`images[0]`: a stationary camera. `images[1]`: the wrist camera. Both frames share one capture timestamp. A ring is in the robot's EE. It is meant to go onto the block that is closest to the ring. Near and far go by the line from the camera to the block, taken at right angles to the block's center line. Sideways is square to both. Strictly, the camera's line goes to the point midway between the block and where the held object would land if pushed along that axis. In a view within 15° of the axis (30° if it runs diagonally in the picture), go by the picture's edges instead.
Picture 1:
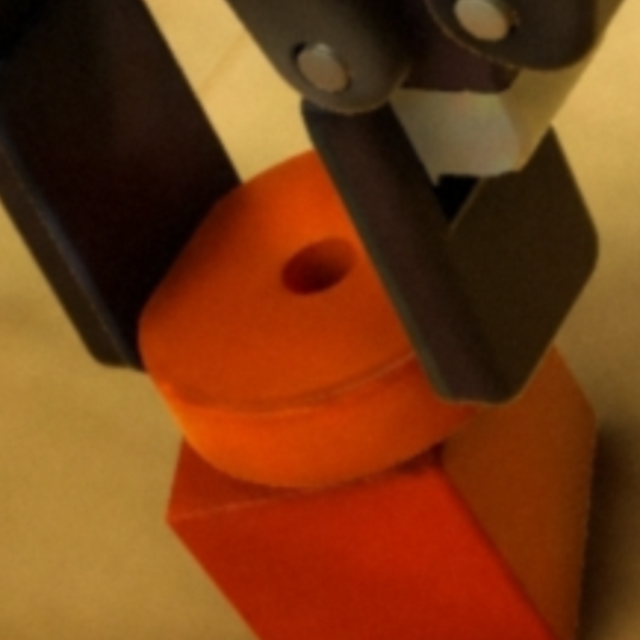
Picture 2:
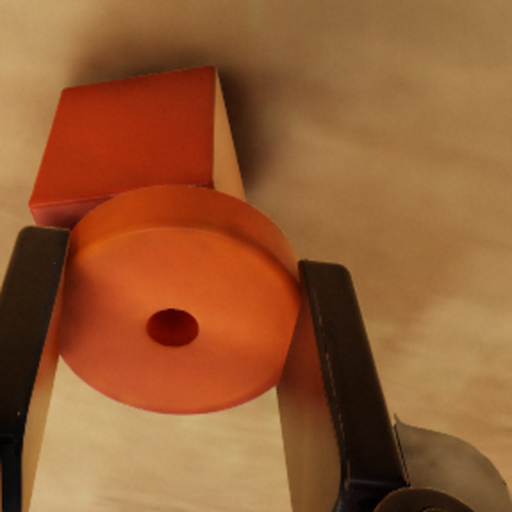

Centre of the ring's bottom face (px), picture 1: (362, 342)
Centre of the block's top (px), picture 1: (320, 358)
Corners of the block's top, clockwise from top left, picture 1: (212, 258), (474, 200), (438, 466), (158, 522)
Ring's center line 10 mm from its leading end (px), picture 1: (322, 266)
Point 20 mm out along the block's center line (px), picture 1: (226, 219)
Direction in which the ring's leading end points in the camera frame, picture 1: [0.31, 0.72, 0.62]
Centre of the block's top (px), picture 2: (142, 273)
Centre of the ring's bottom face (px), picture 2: (177, 282)
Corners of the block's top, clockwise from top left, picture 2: (23, 206), (212, 179), (251, 335), (85, 351)
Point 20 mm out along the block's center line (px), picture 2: (131, 380)
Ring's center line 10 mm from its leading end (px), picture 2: (175, 329)
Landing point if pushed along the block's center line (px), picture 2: (178, 274)
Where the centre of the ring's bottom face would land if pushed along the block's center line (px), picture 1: (370, 354)
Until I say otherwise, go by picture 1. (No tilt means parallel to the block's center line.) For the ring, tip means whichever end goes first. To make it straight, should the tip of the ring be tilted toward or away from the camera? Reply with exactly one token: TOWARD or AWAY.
AWAY
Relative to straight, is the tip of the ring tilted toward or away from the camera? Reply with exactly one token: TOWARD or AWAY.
TOWARD
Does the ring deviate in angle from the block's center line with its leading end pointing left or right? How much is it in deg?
Left, 4°
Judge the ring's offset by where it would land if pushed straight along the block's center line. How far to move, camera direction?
4 mm away from the camera.
